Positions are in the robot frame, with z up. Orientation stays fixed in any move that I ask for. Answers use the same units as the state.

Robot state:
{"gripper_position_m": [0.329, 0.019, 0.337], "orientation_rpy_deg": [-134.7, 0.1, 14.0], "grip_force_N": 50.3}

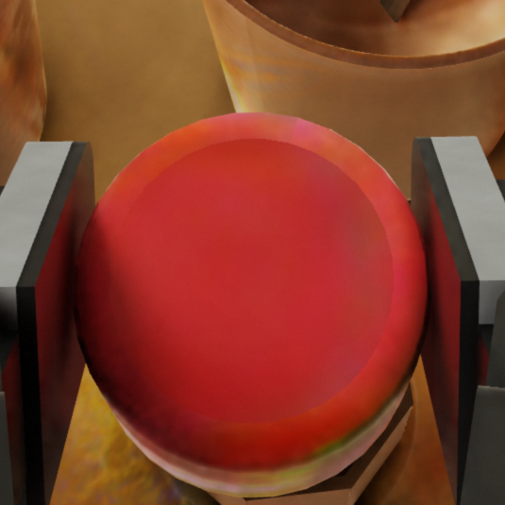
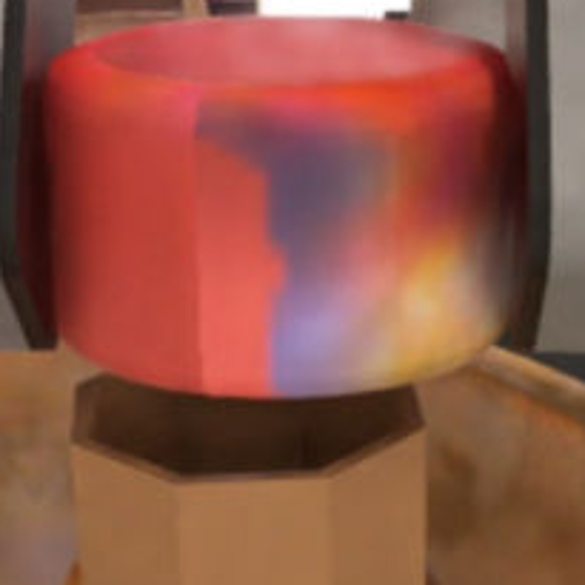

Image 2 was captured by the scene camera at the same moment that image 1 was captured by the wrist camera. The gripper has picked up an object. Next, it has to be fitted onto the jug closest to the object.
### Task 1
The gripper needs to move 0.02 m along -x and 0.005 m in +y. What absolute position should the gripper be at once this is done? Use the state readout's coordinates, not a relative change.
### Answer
[0.309, 0.024, 0.337]
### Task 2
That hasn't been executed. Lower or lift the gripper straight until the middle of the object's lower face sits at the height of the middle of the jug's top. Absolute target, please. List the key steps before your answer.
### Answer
Now at [0.329, 0.019, 0.337]
Move by [0.000, 0.000, -0.008]
x: 0.329 + 0.000 = 0.329
y: 0.019 + 0.000 = 0.019
z: 0.337 - 0.008 = 0.329
=> [0.329, 0.019, 0.329]
